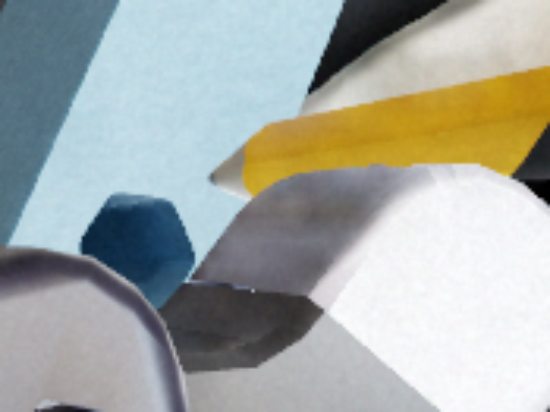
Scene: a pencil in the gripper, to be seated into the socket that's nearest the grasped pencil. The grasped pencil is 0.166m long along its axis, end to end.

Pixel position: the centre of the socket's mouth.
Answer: (137, 252)

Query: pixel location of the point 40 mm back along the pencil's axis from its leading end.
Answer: (442, 143)

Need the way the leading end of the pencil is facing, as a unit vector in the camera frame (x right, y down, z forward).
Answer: [-0.39, 0.23, 0.89]

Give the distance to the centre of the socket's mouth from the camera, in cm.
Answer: 21.0 cm

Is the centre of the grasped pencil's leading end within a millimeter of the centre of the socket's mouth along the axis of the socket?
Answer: No

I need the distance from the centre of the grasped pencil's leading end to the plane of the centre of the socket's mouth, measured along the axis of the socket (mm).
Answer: 21.5 mm

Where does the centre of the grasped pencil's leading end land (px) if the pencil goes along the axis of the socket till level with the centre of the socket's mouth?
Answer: (125, 193)

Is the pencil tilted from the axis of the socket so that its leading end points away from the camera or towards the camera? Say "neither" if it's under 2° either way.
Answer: neither

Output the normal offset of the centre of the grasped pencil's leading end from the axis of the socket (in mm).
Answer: 5.8 mm
